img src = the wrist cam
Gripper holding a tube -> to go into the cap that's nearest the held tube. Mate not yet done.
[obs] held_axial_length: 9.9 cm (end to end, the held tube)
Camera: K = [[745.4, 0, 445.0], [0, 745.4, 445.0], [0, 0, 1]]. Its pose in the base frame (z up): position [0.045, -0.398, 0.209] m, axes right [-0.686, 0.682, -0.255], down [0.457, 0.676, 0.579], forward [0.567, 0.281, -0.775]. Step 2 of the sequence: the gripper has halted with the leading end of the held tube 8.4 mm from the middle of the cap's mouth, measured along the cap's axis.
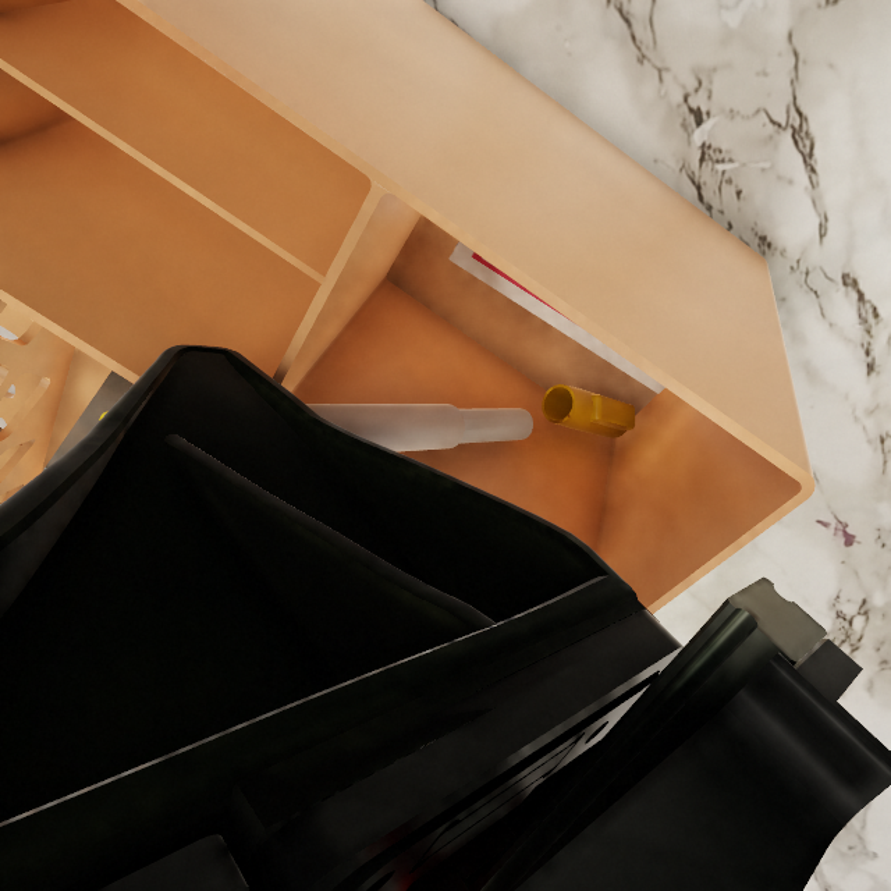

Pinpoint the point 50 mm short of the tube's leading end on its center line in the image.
(364, 428)
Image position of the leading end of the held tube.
(520, 424)
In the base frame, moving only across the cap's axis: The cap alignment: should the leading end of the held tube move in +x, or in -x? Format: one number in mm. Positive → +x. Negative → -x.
-7.2
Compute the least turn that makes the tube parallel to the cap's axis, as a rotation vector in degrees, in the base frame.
[7, -4, -4]
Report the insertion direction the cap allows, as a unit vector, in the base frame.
[0.02, 0.73, -0.68]
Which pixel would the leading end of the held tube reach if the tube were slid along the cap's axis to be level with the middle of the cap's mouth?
(540, 428)
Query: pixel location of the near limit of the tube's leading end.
(533, 427)
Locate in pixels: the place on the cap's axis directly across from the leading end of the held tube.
(539, 398)
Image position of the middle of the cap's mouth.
(558, 403)
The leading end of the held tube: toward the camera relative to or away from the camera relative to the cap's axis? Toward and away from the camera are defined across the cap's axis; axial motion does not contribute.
Away
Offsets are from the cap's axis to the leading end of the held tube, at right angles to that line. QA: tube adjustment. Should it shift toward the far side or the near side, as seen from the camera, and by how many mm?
Near side, 3.4 mm
